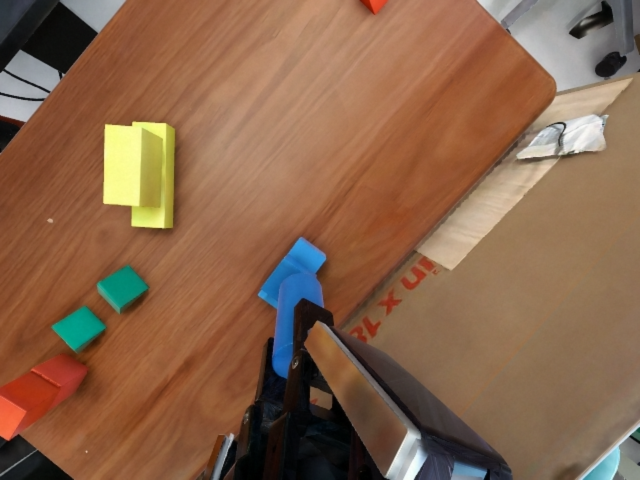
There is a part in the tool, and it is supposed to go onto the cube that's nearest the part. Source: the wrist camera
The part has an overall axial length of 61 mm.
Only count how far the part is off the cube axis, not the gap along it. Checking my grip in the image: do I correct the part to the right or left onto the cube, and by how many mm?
Left, 9.7 mm
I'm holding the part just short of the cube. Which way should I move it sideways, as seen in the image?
Left.
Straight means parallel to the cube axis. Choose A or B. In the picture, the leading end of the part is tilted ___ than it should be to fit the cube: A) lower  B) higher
B
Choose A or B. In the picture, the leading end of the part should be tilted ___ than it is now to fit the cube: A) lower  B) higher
A
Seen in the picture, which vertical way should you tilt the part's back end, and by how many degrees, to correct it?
Up, 22.5°
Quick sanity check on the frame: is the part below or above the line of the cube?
Below
